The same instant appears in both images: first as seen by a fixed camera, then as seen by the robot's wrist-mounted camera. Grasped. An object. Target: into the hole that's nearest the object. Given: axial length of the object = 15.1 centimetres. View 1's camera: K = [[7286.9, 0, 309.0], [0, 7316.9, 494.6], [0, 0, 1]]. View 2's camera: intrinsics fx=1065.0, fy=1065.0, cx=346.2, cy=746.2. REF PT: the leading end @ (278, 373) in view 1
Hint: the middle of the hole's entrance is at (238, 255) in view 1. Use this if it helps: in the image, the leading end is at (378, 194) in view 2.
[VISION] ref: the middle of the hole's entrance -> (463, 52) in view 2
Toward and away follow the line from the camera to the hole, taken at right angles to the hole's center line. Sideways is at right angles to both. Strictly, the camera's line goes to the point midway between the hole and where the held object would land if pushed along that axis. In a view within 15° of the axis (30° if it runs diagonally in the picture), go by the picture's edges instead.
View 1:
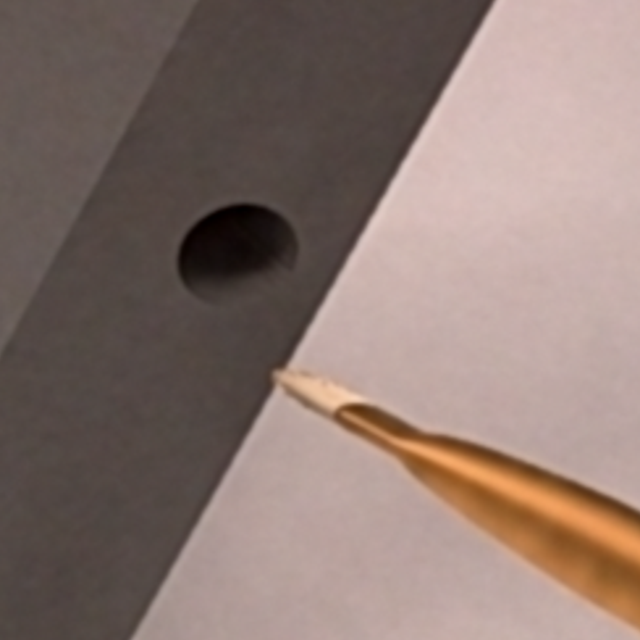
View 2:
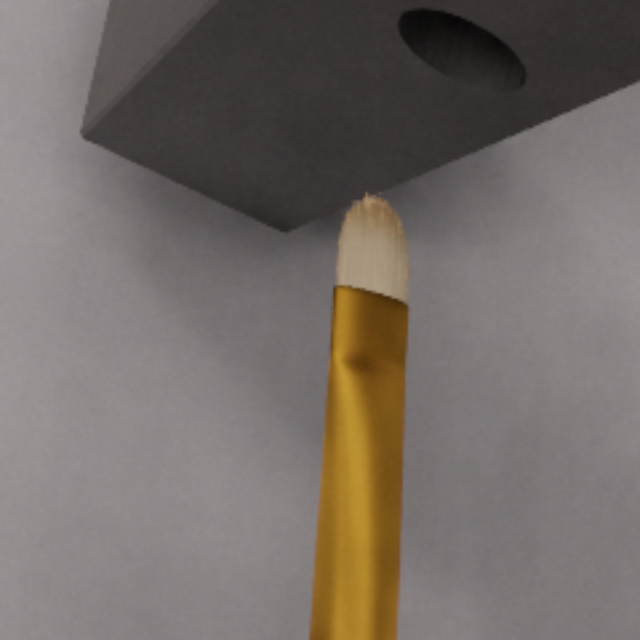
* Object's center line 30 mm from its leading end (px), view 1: (595, 546)
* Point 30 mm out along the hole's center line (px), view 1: (478, 477)
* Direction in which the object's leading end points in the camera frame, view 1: [-0.72, -0.40, 0.56]
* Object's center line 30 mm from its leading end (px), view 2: (358, 564)
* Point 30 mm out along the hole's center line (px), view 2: (362, 431)
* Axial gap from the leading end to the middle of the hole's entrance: 11.2 mm
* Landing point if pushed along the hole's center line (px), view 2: (415, 52)
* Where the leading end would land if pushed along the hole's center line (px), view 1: (191, 291)
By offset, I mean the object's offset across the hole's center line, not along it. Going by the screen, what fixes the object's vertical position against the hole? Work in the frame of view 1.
Bring it higher
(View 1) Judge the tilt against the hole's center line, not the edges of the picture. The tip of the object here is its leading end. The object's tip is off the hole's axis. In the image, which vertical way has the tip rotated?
Down
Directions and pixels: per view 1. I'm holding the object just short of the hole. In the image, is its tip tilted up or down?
Down
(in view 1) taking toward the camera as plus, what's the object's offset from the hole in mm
+1.0 mm
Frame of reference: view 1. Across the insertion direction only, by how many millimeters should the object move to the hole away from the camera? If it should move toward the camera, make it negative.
+1.0 mm
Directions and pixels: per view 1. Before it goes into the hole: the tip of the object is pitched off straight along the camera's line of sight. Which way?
Toward the lens
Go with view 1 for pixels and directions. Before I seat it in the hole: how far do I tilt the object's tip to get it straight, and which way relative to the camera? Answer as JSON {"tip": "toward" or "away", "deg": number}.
{"tip": "away", "deg": 5}
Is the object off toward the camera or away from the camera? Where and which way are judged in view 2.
away from the camera
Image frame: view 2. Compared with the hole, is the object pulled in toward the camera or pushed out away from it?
Pushed out
